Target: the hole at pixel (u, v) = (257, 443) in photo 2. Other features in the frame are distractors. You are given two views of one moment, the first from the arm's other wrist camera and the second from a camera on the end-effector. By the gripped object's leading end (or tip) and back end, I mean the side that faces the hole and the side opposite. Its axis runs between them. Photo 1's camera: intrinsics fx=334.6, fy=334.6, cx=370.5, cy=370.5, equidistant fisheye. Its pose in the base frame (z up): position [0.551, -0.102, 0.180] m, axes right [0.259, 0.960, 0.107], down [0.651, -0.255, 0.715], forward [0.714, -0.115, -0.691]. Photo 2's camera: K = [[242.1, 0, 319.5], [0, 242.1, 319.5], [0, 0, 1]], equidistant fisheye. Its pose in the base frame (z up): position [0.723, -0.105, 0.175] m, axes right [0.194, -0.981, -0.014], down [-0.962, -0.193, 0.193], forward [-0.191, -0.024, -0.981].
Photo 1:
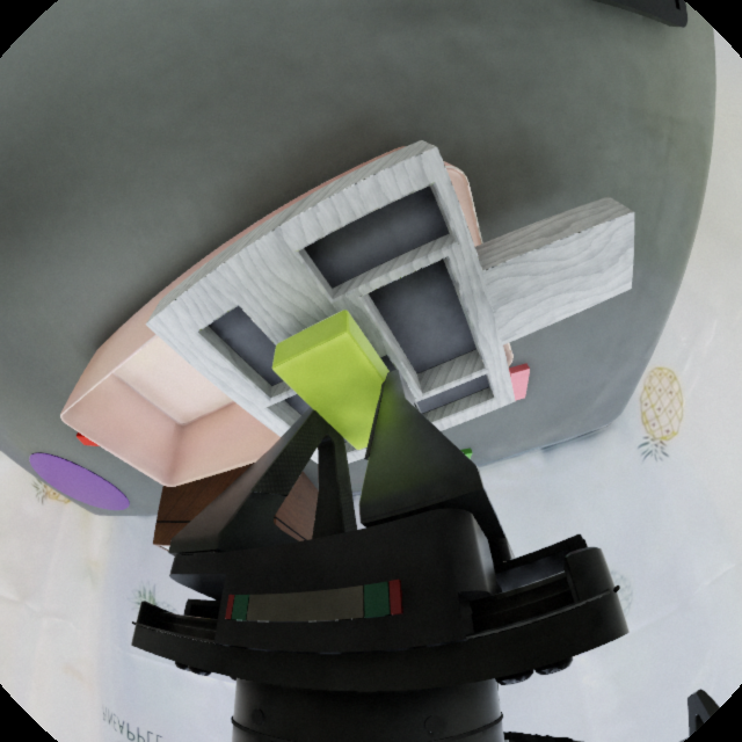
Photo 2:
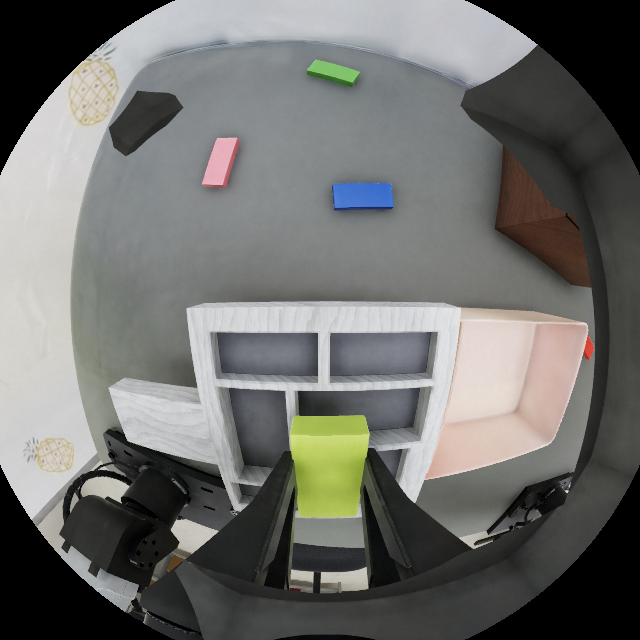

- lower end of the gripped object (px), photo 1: (351, 377)
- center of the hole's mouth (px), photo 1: (433, 338)
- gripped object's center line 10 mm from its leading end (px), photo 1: (352, 397)
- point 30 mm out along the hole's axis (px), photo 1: (455, 397)
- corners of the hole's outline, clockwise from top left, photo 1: (360, 297), (448, 257), (487, 369), (421, 395)
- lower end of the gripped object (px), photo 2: (328, 464)
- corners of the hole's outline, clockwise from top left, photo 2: (215, 386), (286, 390), (293, 485), (237, 479)
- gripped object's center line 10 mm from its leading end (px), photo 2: (328, 480)
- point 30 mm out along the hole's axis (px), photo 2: (240, 489)
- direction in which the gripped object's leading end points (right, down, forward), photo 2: [0.01, -0.22, 0.98]
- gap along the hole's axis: 7.3 mm
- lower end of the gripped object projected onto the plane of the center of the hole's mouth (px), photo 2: (328, 453)
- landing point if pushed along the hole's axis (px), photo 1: (350, 364)
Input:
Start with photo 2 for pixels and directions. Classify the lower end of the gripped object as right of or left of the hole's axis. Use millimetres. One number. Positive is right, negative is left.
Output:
34.6
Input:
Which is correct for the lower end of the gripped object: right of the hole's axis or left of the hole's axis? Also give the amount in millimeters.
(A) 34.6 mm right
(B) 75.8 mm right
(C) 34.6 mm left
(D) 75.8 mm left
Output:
A
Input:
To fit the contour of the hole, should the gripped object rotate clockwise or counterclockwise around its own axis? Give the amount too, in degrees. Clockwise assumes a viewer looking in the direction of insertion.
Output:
clockwise, 1°
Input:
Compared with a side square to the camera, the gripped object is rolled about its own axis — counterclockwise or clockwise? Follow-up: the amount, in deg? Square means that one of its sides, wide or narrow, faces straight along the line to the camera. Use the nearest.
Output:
clockwise, 1°
